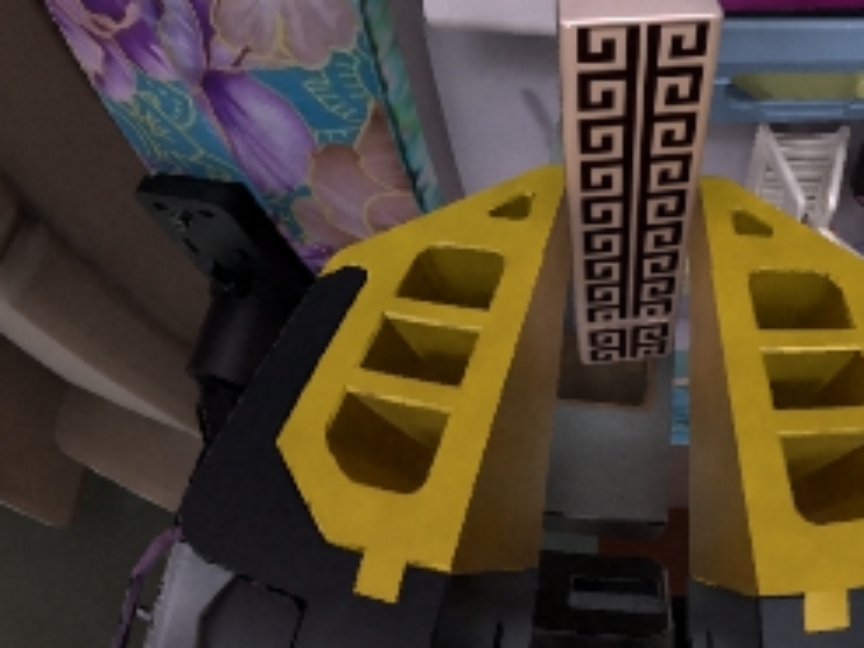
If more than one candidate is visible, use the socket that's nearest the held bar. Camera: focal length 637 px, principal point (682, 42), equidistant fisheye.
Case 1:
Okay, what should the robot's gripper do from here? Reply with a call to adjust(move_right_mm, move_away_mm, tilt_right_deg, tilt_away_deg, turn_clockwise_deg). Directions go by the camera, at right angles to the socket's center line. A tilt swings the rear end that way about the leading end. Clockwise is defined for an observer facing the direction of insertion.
adjust(-4.9, -3.1, 0, -5, 13)

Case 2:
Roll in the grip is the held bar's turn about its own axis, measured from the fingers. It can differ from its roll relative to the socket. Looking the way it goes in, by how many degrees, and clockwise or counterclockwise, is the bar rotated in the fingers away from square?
It's rotated 12° counterclockwise away from square.

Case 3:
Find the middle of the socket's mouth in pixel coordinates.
(599, 369)

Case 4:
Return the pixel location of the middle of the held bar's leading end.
(621, 336)

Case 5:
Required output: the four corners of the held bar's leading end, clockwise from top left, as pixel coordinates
(574, 315), (659, 306), (671, 357), (581, 368)

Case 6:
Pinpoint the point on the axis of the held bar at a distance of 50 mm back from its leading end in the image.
(626, 170)

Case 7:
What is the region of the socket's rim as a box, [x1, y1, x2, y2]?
[545, 333, 650, 406]

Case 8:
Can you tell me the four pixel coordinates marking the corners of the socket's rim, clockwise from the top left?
(555, 333), (650, 342), (646, 406), (545, 397)

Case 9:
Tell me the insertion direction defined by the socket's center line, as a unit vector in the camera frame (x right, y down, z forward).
[-0.08, 0.76, 0.64]

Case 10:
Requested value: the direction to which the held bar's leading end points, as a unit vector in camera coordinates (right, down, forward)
[-0.08, 0.82, 0.57]

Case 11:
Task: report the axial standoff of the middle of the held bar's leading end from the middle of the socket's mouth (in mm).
11 mm

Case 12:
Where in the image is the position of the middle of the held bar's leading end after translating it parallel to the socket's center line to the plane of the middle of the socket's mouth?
(621, 356)
